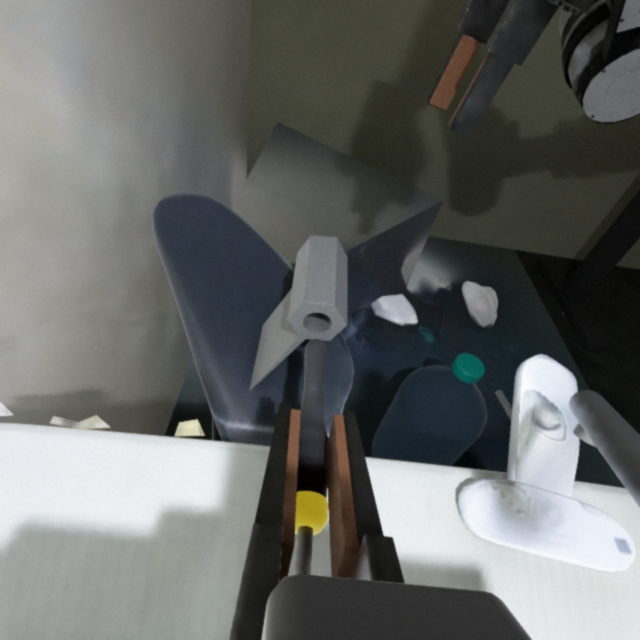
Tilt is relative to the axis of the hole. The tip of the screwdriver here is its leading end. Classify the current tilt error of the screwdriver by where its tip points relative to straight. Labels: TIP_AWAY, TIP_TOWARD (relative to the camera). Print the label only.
TIP_AWAY
